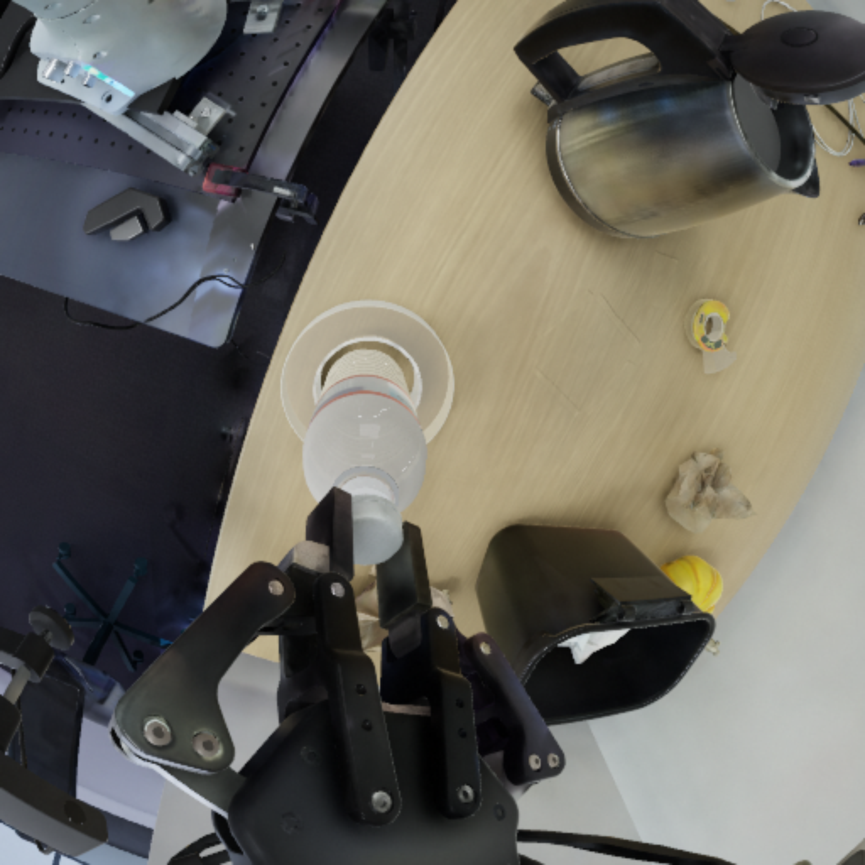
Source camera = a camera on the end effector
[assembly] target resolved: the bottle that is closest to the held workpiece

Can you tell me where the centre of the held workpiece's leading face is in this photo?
(364, 521)
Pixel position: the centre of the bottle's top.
(364, 511)
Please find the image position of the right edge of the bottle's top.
(393, 511)
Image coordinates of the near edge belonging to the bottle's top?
(364, 487)
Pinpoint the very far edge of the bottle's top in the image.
(365, 535)
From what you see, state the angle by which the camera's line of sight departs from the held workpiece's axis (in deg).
45.3°
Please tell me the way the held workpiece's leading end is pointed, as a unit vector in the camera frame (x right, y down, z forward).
[-0.17, -0.55, 0.82]
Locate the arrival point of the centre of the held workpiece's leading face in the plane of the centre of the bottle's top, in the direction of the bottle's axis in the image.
(364, 511)
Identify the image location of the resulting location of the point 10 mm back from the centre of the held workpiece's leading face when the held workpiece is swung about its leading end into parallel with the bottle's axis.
(365, 536)
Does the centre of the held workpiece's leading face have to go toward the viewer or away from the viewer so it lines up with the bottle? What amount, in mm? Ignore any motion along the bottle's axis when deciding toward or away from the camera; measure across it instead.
Away, 0.1 mm
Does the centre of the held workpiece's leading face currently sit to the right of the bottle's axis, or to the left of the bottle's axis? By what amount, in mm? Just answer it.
0.0 mm
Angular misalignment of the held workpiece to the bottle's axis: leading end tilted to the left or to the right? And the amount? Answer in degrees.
Left, 2.6°
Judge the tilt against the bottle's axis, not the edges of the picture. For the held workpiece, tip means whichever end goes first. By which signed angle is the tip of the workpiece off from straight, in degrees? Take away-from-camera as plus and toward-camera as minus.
-12.1°
